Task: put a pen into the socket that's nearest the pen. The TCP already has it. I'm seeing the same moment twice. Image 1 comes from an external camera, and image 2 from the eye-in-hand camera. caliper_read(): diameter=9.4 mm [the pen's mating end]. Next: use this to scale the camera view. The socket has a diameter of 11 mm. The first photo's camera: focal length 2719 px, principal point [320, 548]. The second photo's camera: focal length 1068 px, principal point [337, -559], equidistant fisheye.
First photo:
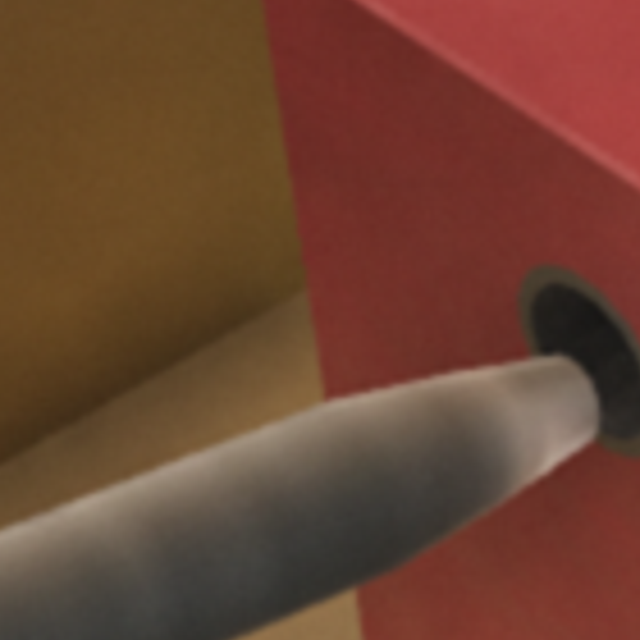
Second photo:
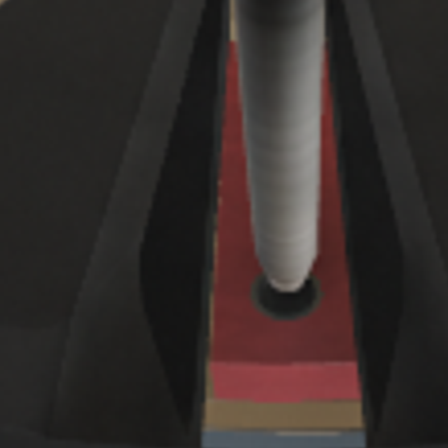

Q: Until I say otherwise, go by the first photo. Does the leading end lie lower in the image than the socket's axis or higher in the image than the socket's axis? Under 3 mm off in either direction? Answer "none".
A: none
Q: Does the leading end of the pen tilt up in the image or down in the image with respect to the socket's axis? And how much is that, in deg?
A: down, 8°
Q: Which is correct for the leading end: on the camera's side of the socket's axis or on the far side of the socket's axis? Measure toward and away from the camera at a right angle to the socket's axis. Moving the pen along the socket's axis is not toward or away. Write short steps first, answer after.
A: The first photo: leading end at [568, 399], socket at [590, 362]
The second photo: leading end at [287, 279], socket at [286, 292]
Let g be the gap along the axis, d the offset away from the first photo's camera, and s the offset downward in the first photo
s ≈ 1.2 mm
In the first photo it looks 2.4 mm out along the axis: 0.89 g + 0.46 d = 2.4
In the second photo it looks 0.3 mm across the axis (right is positive): 0.65 d - 0.76 s = 0.3
Solving: g = 1.7 mm, d = 1.9 mm
Answer: far side
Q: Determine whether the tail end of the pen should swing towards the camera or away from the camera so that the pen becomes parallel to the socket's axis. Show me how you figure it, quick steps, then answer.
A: If it were straight, the pen would be seen about 63° from end-on
It's seen about 54° from end-on
Its tail end leans 63 - 54 = 9° towards the camera, so its leading end points away from the camera
Answer: away
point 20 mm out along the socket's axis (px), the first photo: [336, 525]
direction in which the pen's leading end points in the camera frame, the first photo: [0.80, -0.34, 0.50]
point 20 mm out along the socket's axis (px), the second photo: [283, 237]
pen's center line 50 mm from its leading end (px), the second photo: [283, 174]
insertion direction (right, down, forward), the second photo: [-0.01, 0.98, 0.21]
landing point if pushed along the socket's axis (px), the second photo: [287, 283]
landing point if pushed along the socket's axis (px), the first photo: [589, 386]
